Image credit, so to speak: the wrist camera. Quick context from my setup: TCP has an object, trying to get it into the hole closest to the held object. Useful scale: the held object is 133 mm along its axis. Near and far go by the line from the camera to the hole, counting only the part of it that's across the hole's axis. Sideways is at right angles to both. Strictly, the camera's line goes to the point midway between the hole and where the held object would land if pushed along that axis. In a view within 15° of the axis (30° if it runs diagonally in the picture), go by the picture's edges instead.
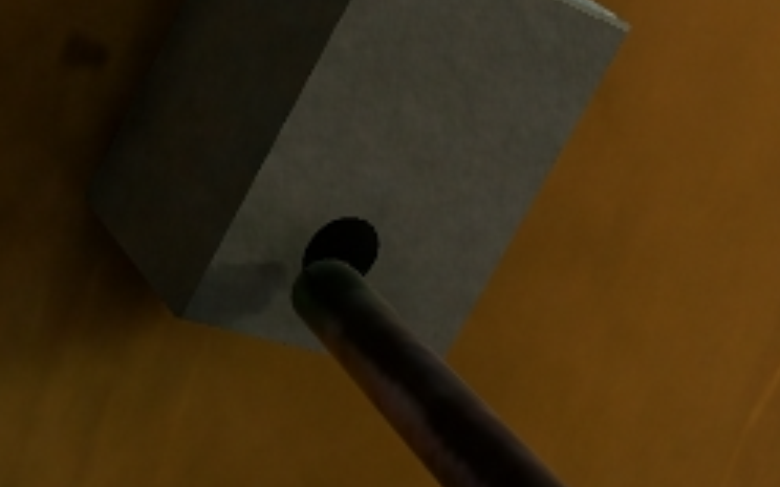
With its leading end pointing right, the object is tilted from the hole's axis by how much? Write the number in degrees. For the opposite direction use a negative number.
0
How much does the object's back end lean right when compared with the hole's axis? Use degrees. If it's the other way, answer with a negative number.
0
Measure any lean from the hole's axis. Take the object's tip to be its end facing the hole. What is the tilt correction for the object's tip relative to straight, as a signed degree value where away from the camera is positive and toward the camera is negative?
-14°
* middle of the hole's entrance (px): x=341, y=254
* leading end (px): x=321, y=286
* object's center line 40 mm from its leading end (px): x=444, y=424
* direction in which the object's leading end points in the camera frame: [-0.39, -0.26, 0.88]
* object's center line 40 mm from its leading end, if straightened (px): x=490, y=472
